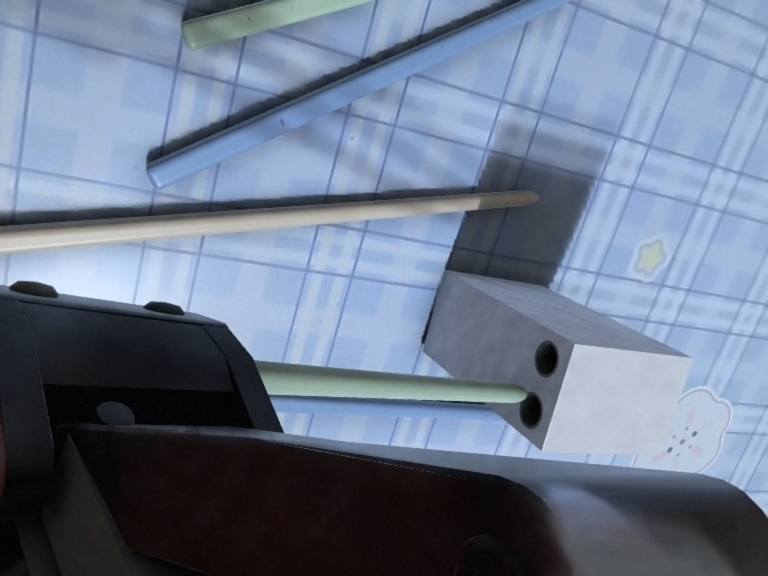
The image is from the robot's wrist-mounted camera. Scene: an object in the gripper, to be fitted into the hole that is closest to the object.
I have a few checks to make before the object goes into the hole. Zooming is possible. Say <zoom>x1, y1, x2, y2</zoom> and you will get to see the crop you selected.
<zoom>420, 320, 560, 460</zoom>
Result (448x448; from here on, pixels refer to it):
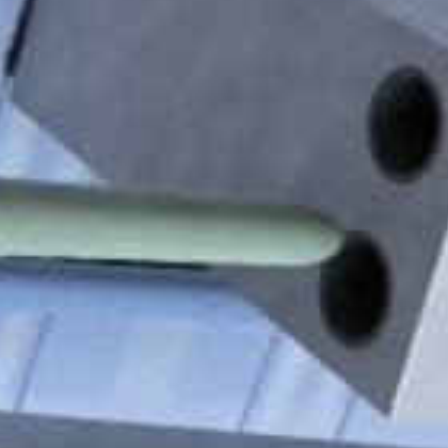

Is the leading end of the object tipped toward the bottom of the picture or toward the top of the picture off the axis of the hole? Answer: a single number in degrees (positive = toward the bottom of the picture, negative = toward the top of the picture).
-1

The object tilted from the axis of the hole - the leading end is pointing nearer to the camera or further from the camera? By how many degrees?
17° further

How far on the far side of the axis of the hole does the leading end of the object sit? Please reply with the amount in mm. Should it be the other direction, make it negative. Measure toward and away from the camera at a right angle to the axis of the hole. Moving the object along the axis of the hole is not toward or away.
0.1
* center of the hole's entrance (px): [354, 289]
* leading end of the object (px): [337, 237]
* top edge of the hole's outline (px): [356, 239]
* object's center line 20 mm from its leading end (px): [195, 228]
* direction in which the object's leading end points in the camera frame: [0.72, 0.14, 0.68]
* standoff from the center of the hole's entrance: 2.0 mm
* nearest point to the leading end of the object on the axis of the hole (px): [336, 288]
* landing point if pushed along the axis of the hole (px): [355, 238]
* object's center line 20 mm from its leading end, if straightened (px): [145, 222]
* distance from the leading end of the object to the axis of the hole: 4.4 mm
